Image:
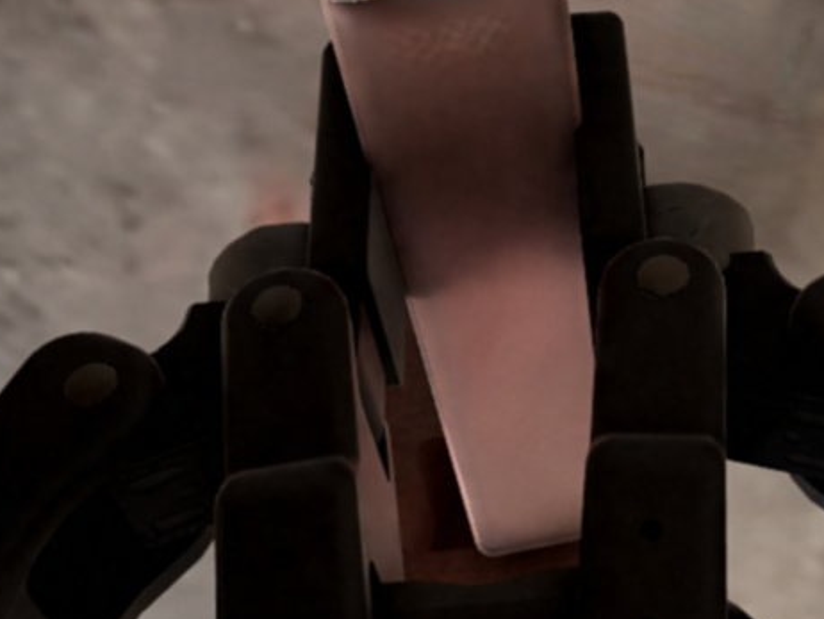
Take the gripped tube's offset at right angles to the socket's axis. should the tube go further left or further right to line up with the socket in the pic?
further left

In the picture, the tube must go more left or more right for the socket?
More left

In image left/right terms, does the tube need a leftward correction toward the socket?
Yes

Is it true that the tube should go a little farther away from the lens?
Yes

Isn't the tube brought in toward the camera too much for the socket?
Yes

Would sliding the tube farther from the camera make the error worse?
No

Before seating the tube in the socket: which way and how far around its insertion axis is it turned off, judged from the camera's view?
counterclockwise 9.6°

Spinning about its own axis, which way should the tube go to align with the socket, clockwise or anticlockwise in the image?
It should go clockwise.

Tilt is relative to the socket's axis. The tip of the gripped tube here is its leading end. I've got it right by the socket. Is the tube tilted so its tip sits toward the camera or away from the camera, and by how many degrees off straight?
Tip away from the camera, 16.1°

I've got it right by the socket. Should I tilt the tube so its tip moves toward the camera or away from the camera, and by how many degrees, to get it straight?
Tip toward the camera, 16.1°

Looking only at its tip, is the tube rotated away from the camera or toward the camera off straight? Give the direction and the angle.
Away from the camera, 16.1°

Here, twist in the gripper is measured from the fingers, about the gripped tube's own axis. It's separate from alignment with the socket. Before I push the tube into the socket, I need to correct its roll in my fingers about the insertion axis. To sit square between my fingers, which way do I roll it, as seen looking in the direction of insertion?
Clockwise

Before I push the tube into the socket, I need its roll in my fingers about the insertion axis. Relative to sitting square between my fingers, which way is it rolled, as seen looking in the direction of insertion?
Counterclockwise
